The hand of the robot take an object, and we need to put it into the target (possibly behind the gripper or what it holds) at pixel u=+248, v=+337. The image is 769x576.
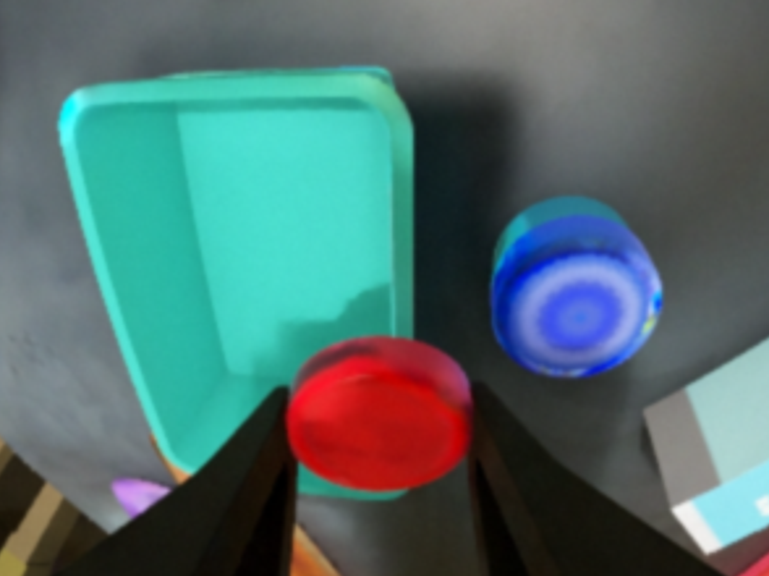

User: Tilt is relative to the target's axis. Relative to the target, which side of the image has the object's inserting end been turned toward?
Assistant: Left
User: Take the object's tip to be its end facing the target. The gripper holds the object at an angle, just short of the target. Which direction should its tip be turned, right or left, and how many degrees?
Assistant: Right, 7 degrees
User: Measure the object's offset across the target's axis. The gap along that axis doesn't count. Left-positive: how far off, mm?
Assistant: -29.1 mm
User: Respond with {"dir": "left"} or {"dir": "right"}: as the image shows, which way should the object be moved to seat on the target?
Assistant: {"dir": "left"}
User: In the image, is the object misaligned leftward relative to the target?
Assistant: No
